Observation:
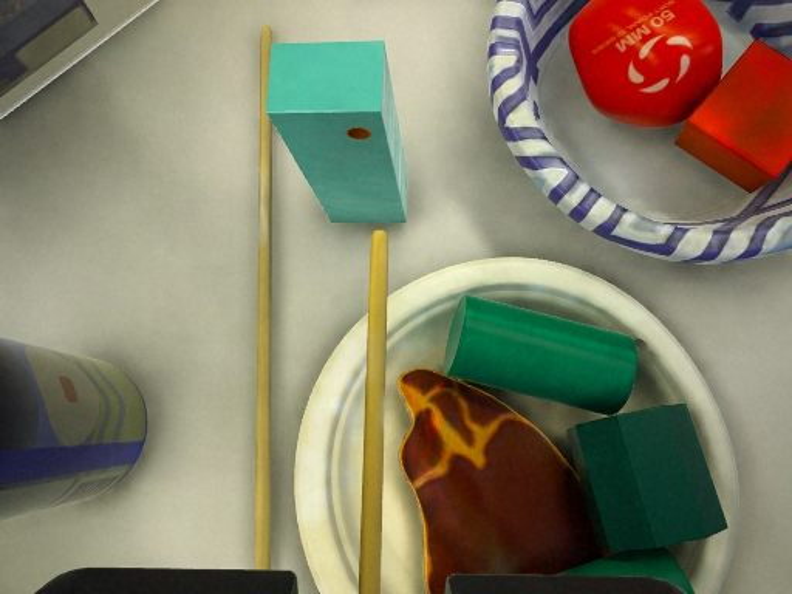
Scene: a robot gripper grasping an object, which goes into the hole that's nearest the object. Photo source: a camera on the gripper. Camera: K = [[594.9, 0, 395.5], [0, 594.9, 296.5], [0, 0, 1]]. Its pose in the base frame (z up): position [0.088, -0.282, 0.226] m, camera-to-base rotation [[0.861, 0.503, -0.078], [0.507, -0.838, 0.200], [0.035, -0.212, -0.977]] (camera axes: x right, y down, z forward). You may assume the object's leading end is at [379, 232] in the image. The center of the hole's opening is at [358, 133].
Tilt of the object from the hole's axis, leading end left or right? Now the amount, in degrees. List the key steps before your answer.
Leading end at [379, 232]
50 mm back along its center line: [374, 427]
If it were straight, that would be at [371, 427]
The difference has a component of 2.5 px right
At about 4.12 px/mm, that's 2.5 / 4.12 = 0.6 mm
Its rear end leans asin(0.6 / 50) = 1° that way, so its leading end points left
Answer: Left, 1°
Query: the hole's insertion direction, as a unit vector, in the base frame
[-0.48, 0.88, 0.00]
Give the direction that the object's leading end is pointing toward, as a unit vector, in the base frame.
[-0.49, 0.87, -0.02]
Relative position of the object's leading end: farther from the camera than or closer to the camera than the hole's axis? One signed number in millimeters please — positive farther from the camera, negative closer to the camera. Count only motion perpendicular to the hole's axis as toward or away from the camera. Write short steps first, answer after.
Leading end at [379, 232], hole at [358, 133]
Gap along the axis ≈ 28.9 mm
Pushed straight in, it lands at [384, 130]
Its miss has a component of 4.3 px closer to the camera
Scale that way ≈ 1.76 px/mm
Offset = 4.3 / 1.76 = 2.4 mm
Answer: -2.4
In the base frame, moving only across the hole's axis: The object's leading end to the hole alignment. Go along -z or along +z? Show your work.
Move right ≈ -7.0 mm, along [0.88, 0.48, -0.03]
Move farther from the camera ≈ 2.5 mm, along [-0.03, -0.01, -1.00]
z: -7.0 × -0.03 + 2.5 × -1.0 = -2.3 mm
Answer: -z
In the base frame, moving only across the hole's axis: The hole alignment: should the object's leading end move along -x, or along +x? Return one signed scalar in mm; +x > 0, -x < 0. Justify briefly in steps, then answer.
Move right ≈ -7.0 mm, along [0.88, 0.48, -0.03]
Move farther from the camera ≈ 2.5 mm, along [-0.03, -0.01, -1.00]
x: -7.0 × 0.88 + 2.5 × -0.03 = -6.2 mm
Answer: -6.2
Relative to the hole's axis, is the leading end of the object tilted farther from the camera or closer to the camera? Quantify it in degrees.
Farther, 1°
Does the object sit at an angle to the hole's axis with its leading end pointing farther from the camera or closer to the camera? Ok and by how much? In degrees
Farther, 1°
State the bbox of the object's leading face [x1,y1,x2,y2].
[371, 229, 388, 234]
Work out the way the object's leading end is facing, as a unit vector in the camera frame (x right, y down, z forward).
[0.02, -0.97, 0.23]
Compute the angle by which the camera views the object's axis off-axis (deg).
71°
